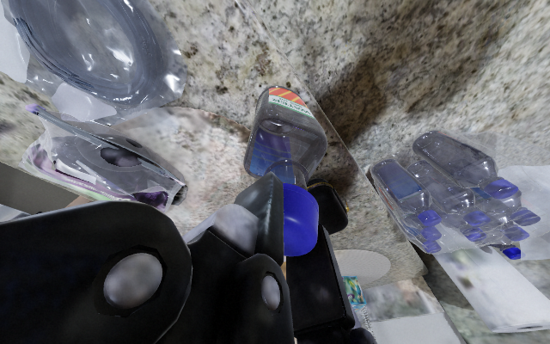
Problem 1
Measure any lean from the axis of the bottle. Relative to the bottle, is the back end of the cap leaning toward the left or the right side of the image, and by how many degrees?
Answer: Toward the left side, 14 degrees

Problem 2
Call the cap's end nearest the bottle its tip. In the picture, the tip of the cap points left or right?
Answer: right

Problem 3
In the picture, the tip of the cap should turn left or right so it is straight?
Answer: left

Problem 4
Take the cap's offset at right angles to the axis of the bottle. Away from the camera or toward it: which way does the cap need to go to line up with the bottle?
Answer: away

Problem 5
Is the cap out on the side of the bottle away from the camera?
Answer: No

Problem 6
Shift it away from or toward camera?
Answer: Away
